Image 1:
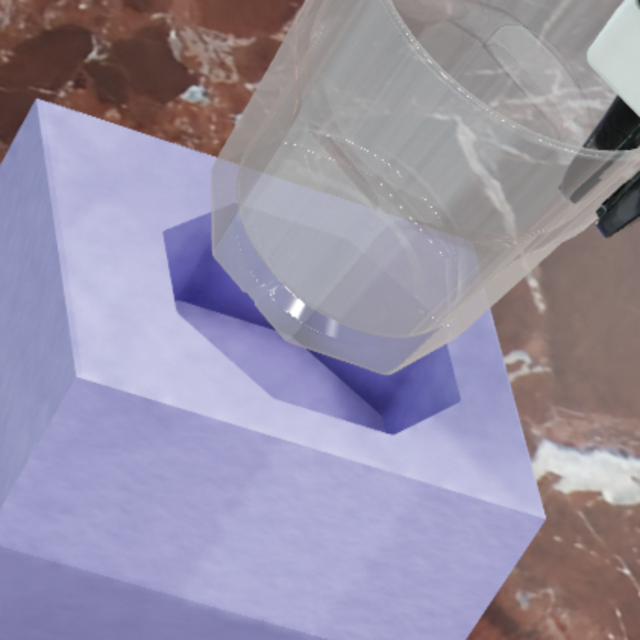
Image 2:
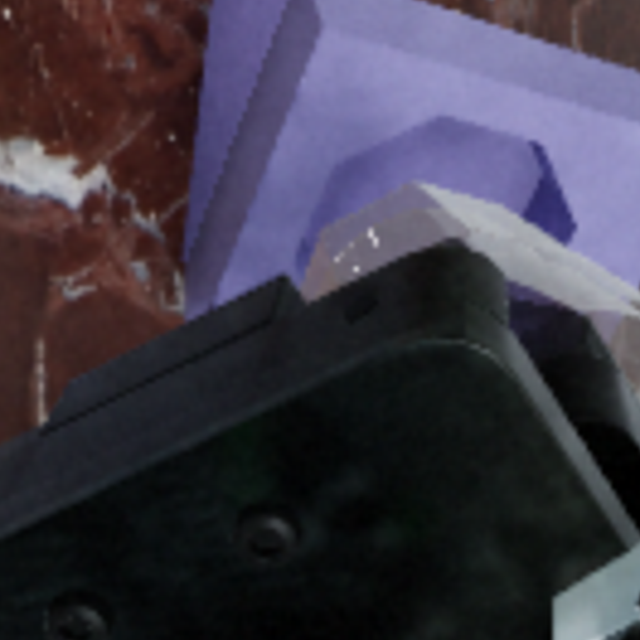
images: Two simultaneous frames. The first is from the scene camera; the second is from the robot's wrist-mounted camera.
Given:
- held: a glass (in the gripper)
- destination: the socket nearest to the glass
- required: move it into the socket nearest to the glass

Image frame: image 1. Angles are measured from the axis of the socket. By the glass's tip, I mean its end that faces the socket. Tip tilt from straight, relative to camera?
11° away from the camera.

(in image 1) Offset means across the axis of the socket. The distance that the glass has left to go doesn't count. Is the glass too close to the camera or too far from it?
Too far

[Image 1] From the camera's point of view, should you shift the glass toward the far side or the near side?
The near side

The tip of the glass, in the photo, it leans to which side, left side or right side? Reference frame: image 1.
left

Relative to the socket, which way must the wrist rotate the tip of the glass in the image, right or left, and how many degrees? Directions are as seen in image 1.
Right, 6 degrees
